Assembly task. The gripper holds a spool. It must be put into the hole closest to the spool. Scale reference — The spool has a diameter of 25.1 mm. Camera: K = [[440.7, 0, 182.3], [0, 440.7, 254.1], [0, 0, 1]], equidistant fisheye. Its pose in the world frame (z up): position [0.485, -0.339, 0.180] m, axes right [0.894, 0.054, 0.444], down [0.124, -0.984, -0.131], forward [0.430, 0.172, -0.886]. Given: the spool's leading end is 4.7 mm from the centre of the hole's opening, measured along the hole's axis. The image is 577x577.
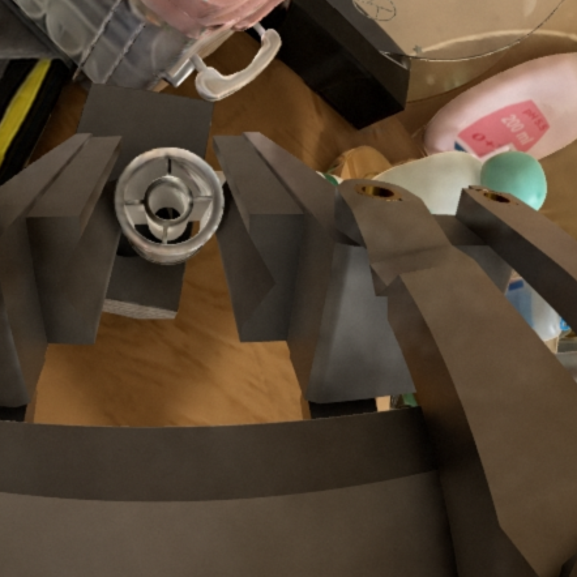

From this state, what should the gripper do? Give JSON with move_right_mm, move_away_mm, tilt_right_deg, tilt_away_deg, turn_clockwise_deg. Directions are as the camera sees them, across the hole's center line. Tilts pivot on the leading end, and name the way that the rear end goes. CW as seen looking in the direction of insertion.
{"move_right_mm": -10.9, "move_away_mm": 4.3, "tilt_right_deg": 1, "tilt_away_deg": 8, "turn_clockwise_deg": 0}
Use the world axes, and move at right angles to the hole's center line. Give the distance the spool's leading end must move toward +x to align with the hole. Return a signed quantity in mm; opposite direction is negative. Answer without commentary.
-10.4
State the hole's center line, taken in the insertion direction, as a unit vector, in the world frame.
[0.40, -0.05, -0.92]
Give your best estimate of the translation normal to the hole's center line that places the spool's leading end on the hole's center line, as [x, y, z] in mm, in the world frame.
[-10.4, 2.7, -4.6]
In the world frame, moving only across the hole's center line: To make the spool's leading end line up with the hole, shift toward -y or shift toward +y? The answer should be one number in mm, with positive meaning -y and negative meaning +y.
-2.7
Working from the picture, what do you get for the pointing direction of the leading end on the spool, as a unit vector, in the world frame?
[0.40, 0.10, -0.91]
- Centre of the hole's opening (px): (130, 215)
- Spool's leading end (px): (167, 222)
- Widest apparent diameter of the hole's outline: 84 px
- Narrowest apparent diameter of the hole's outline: 80 px
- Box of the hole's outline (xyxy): [88, 176, 172, 257]
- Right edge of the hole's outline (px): (172, 212)
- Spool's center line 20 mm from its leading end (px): (167, 210)
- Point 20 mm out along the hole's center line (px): (125, 192)
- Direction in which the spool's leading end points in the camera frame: [-0.04, 0.07, 1.00]
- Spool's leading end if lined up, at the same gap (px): (129, 210)
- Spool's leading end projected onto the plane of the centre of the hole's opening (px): (166, 226)
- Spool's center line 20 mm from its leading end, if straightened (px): (169, 198)
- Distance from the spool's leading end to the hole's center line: 11.7 mm
